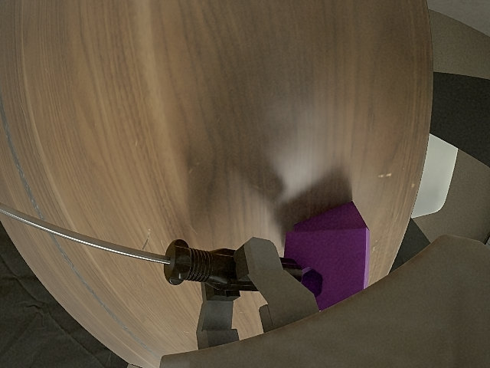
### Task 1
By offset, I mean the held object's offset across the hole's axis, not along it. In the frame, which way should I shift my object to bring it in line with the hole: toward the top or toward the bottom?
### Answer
bottom

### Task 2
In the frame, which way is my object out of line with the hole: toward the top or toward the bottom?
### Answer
top

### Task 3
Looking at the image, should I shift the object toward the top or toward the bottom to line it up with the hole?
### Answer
Shift it toward the bottom of the image.

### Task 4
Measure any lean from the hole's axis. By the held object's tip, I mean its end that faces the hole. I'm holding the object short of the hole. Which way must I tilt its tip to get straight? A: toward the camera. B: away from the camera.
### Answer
B

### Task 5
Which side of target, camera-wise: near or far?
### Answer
Far.
